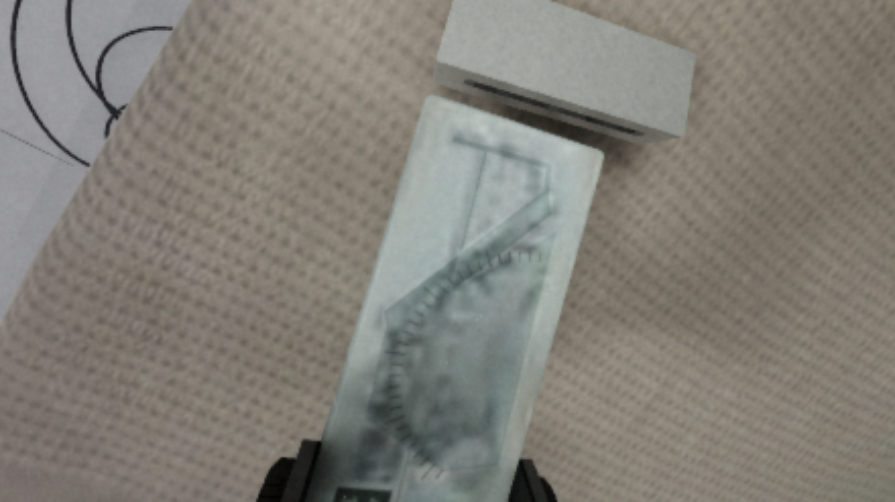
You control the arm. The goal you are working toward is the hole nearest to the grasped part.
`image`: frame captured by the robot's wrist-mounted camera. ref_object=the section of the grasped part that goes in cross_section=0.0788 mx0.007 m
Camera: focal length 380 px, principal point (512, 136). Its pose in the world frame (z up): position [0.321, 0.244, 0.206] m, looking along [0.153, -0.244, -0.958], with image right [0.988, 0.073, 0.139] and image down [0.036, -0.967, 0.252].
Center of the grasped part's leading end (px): (520, 123)
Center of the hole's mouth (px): (557, 109)
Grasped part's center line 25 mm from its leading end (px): (503, 182)
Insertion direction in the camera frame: [0.23, -0.95, 0.19]
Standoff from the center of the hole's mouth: 14 mm
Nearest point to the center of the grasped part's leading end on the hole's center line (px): (551, 139)
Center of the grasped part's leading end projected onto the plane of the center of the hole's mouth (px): (528, 91)
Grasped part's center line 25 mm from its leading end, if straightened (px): (507, 183)
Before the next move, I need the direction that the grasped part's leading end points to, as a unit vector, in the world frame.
[0.26, 0.92, -0.27]
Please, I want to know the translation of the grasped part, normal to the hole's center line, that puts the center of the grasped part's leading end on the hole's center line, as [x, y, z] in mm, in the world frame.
[16.6, -9.2, -11.7]
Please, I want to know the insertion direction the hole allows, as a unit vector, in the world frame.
[0.22, 0.89, -0.39]
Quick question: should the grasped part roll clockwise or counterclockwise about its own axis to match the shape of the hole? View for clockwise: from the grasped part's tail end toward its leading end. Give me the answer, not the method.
Counterclockwise
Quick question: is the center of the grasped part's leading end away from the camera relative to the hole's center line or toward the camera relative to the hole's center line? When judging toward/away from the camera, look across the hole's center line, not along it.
Toward
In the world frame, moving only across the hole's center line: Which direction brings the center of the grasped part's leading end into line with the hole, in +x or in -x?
+x
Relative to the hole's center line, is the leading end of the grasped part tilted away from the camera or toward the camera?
Toward
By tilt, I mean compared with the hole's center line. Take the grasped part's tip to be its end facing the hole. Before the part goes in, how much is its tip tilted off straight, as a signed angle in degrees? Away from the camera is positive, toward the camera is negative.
-6.5°
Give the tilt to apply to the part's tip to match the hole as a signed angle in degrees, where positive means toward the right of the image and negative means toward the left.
-4.0°
